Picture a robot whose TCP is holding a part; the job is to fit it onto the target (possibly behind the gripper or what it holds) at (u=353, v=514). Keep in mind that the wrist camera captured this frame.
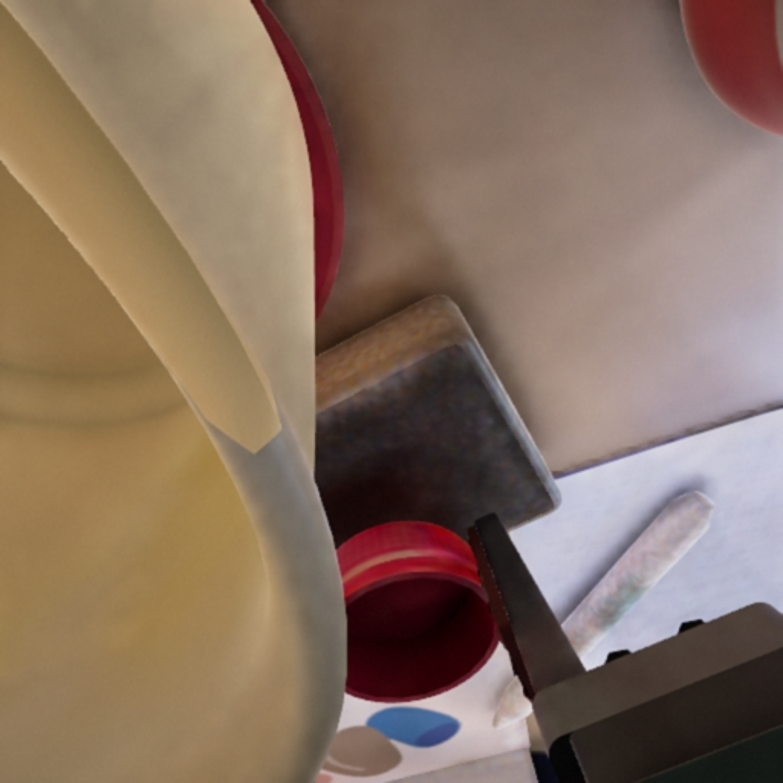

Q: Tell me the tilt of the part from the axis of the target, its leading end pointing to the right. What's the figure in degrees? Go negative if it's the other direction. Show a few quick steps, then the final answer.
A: Leading end at (398, 581)
10 mm back along its center line: (405, 614)
If it were straight, that would be at (404, 619)
The difference has a component of 0.9 px to the right
At about 4.42 px/mm, that's 0.9 / 4.42 = 0.2 mm
Its tail end leans asin(0.2 / 10) = 1° that way, so its leading end points to the left
Answer: -1
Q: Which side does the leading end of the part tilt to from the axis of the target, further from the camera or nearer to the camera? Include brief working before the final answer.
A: If it were straight, the part would be seen about 56° from end-on
It's seen about 47° from end-on
Its tail end leans 56 - 47 = 9° nearer to the camera, so its leading end points further from the camera
Answer: further
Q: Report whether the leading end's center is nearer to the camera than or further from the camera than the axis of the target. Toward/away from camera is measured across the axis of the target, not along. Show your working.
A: Leading end at (398, 581), target at (353, 514)
Gap along the axis ≈ 8.6 mm
Pushed straight on, it lands at (394, 552)
Its miss has a component of 43.3 px further from the camera
Scale that way ≈ 2.66 px/mm
Offset = 43.3 / 2.66 = 16.3 mm
Answer: further
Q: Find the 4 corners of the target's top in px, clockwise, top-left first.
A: (106, 519), (462, 322), (567, 509), (282, 639)
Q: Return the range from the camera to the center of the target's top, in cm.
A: 12.9 cm
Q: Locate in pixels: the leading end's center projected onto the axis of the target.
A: (356, 543)
